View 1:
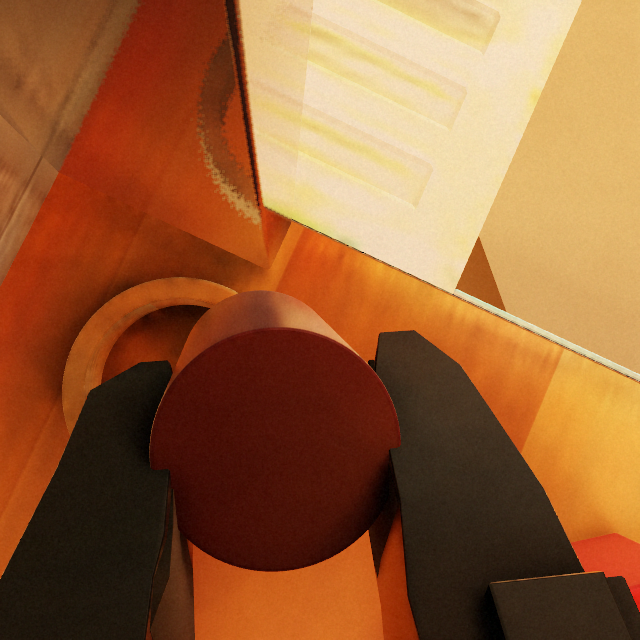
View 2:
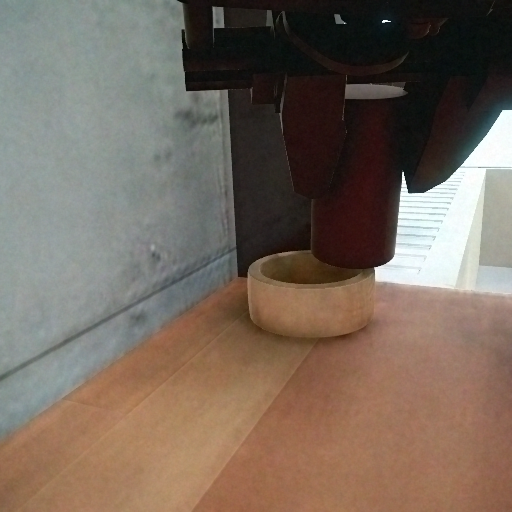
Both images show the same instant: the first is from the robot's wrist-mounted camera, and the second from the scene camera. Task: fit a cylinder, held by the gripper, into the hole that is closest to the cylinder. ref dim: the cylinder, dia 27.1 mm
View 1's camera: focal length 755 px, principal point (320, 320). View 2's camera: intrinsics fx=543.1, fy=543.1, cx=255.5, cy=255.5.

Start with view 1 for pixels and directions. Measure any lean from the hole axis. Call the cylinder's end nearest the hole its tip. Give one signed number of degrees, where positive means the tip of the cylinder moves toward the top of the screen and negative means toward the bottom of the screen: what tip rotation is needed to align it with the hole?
-9
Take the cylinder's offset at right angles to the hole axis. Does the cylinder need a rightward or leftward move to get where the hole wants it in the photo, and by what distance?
Leftward, 14.2 mm
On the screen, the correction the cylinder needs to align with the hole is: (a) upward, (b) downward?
(b) downward
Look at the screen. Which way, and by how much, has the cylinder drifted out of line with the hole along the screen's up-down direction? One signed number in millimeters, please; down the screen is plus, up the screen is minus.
-4.1 mm
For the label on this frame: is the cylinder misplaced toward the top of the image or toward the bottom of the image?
Top
